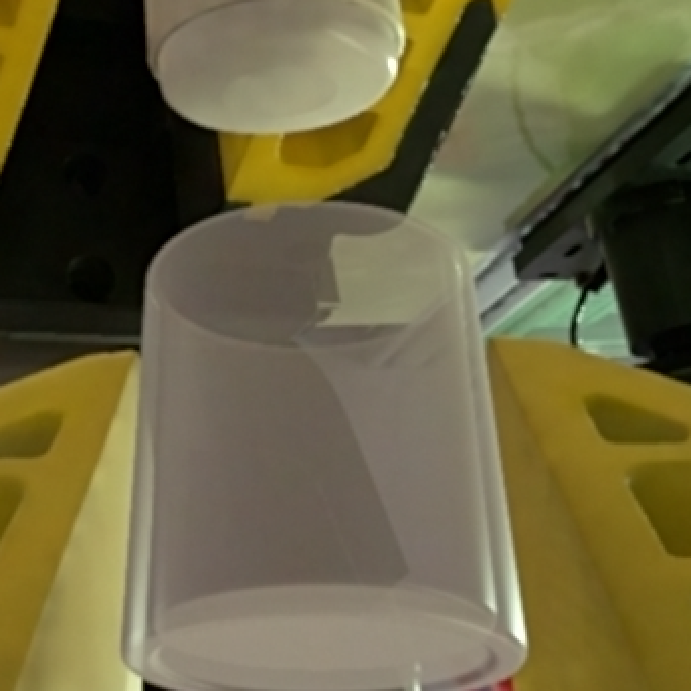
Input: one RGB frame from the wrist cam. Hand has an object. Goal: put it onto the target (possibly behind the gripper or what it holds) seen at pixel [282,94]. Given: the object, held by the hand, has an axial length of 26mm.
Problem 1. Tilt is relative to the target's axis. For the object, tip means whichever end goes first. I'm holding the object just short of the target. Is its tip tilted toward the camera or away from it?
Away from the camera.
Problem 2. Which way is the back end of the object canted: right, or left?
It's canted left.
